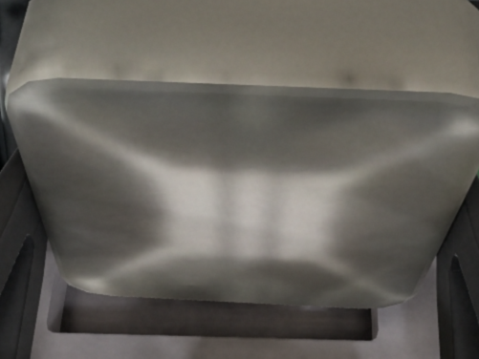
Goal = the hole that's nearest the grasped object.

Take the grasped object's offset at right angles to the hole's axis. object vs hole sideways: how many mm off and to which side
6.3 mm, right

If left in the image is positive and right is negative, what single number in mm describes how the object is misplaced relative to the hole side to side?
-6.3 mm

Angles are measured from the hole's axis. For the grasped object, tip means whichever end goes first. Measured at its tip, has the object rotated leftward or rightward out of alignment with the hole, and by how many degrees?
Leftward, 4°

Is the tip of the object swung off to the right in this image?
No.

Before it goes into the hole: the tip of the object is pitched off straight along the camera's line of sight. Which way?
Toward the lens
